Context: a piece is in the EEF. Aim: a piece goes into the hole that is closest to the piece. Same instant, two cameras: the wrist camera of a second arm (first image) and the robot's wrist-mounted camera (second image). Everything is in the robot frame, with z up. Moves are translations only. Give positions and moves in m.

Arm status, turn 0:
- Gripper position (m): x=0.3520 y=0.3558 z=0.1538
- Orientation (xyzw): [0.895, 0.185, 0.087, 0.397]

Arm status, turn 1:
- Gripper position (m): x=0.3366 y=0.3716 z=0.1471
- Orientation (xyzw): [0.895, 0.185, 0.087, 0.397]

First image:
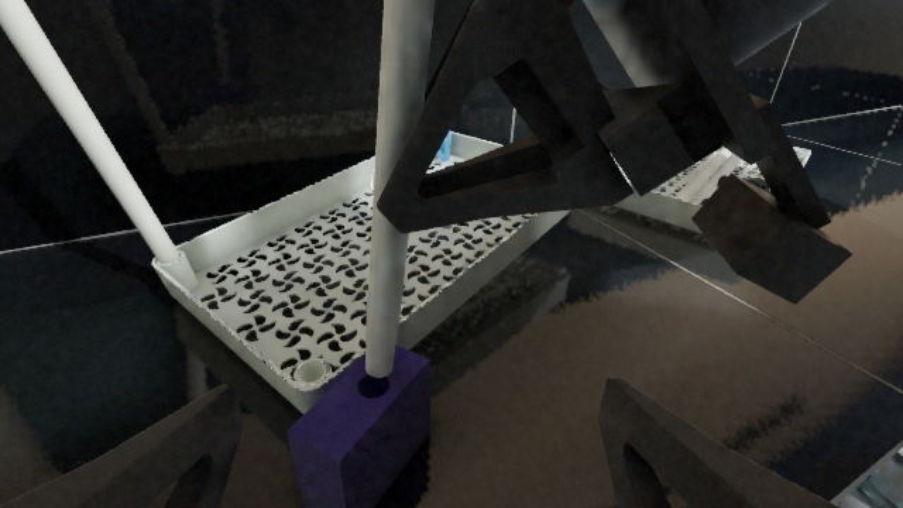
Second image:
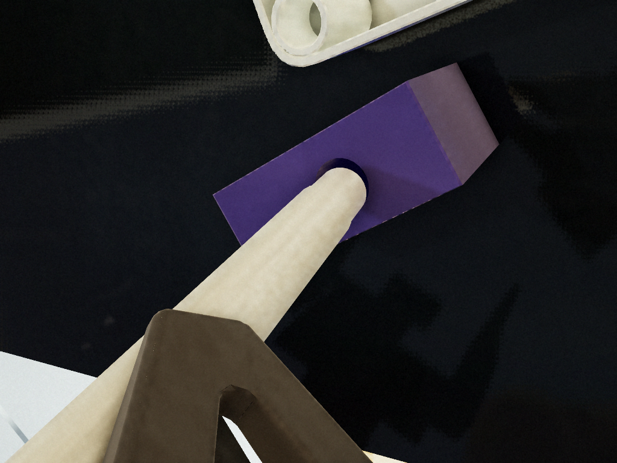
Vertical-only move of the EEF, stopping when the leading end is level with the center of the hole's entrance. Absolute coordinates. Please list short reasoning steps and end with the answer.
Now at x=0.3366 y=0.3716 z=0.1471
Move by x=0.0000 y=0.0000 z=-0.0081
x: 0.3366 + 0.0000 = 0.3366
y: 0.3716 + 0.0000 = 0.3716
z: 0.1471 - 0.0081 = 0.1390
=> x=0.3366 y=0.3716 z=0.1390
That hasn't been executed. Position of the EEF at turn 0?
x=0.3520 y=0.3558 z=0.1538
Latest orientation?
[0.895, 0.185, 0.087, 0.397]
